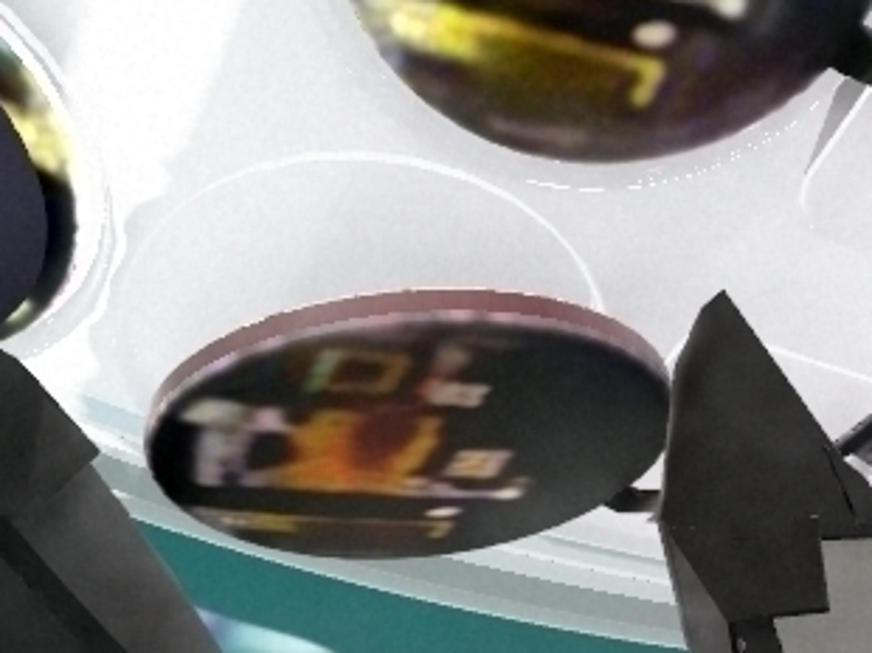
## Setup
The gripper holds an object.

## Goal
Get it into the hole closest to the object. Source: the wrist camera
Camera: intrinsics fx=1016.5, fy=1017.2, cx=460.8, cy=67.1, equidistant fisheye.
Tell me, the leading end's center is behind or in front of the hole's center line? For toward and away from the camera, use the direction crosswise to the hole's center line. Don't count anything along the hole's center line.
in front
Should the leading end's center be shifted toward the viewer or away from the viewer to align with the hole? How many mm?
away, 4 mm
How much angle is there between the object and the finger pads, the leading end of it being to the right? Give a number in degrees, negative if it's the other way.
0
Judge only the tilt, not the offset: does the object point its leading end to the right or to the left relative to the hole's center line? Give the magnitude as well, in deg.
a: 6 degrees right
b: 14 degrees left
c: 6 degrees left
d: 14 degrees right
c
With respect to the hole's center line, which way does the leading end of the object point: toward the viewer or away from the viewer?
toward
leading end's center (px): [411, 436]
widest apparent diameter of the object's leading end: 526 px
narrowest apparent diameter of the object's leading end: 248 px
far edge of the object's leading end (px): [396, 534]
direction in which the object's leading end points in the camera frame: [-0.12, -0.66, 0.74]
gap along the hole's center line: 12 mm
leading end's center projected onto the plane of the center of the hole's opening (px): [412, 342]
